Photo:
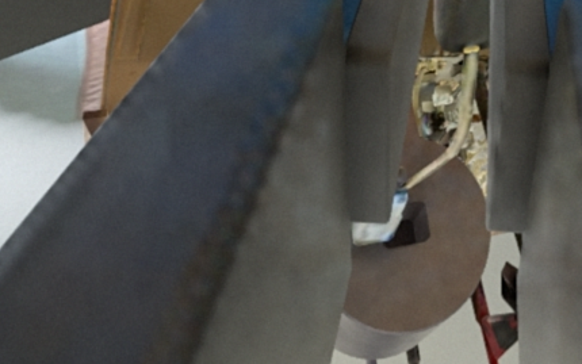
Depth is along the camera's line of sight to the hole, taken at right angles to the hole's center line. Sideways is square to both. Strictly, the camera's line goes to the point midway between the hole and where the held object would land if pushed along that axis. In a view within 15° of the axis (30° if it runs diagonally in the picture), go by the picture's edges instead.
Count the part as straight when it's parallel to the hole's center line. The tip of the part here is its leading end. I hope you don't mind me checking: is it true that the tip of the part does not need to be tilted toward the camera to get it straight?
Yes

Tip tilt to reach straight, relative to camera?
3.1° away from the camera.

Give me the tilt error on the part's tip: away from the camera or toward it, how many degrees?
Toward the camera, 3.1°

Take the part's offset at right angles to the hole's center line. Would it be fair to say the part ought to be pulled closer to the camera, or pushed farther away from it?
pushed

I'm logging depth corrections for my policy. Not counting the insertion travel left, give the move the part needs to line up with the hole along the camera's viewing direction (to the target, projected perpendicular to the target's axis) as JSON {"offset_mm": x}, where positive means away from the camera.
{"offset_mm": 6}

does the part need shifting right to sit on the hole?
yes

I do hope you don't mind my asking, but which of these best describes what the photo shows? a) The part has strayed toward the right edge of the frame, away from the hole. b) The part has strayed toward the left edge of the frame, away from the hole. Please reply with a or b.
b

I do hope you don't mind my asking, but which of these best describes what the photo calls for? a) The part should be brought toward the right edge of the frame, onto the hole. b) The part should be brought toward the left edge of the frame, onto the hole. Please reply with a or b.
a

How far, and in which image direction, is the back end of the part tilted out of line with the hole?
5.0° to the left
